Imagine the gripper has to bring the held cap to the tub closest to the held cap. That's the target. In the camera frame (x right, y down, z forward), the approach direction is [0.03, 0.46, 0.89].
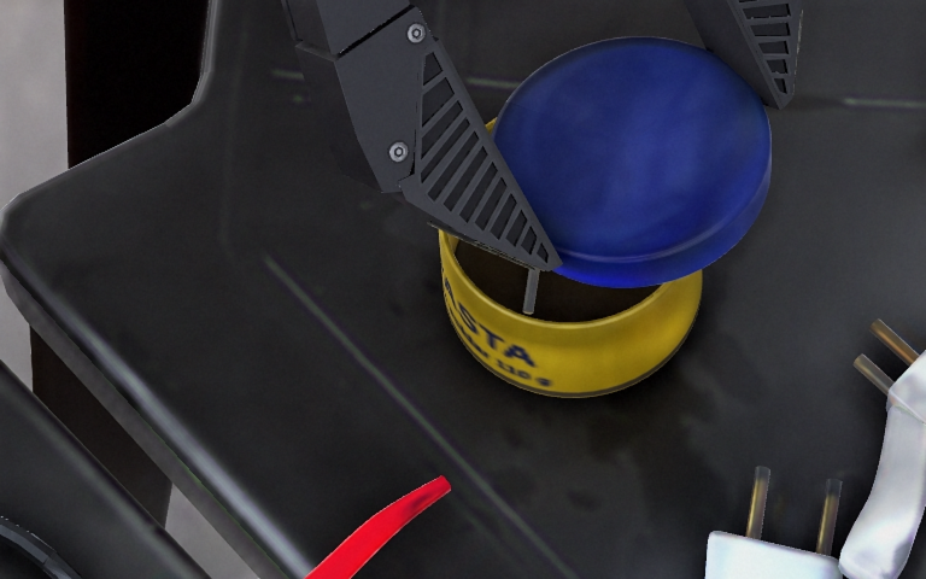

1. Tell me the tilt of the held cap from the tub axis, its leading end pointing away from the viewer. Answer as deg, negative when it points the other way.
-8.2
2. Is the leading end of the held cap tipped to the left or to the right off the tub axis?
right
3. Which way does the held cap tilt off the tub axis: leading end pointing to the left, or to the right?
right
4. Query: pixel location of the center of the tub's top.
(567, 210)
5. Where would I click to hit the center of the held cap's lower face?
(634, 179)
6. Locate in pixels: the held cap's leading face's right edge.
(771, 169)
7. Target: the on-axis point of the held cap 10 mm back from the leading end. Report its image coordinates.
(629, 154)
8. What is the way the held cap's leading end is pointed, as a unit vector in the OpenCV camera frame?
[0.16, 0.58, 0.80]
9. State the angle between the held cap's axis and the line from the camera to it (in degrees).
37.7
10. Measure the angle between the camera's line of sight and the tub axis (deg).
28.5
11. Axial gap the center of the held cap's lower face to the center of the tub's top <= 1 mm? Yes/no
no
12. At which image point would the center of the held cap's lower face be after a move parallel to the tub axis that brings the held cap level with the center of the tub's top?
(633, 207)
